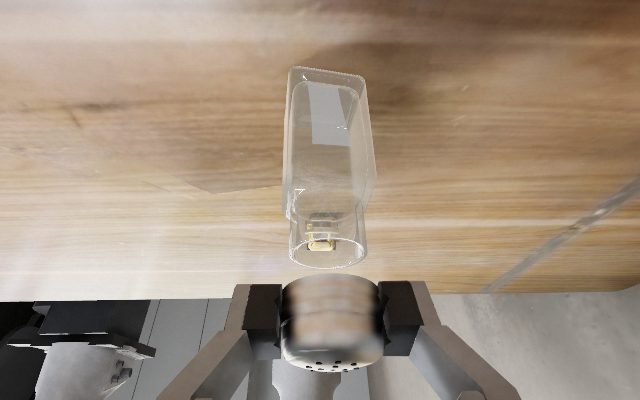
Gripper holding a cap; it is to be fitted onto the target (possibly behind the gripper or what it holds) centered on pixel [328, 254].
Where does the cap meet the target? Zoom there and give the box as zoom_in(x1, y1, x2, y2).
zoom_in(230, 180, 450, 400)
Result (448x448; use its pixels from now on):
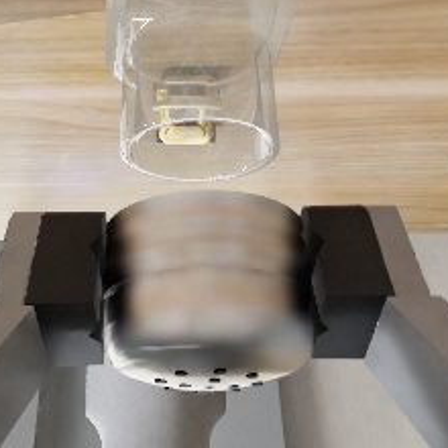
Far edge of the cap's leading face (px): (205, 268)

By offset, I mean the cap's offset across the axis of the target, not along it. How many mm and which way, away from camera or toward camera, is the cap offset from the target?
3.9 mm toward the camera.

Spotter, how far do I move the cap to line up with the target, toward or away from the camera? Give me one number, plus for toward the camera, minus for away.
-3.9 mm
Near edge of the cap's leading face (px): (202, 189)
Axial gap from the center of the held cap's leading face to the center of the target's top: 16.6 mm
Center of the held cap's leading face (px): (204, 234)
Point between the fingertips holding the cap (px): (203, 224)
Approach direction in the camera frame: [-0.02, -0.82, 0.57]

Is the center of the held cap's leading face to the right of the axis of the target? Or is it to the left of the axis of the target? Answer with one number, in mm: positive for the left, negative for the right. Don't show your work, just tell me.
-0.2
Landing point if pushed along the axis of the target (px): (200, 142)

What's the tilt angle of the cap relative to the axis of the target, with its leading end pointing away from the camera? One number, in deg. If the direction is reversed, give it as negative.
5

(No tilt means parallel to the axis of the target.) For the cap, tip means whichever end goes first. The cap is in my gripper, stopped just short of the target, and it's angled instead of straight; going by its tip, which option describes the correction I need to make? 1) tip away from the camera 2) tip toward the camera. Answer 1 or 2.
2
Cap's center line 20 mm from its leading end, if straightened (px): (209, 369)
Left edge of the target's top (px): (119, 154)

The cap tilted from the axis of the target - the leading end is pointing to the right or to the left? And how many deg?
0°
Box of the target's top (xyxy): [119, 113, 280, 182]
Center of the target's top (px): (200, 151)
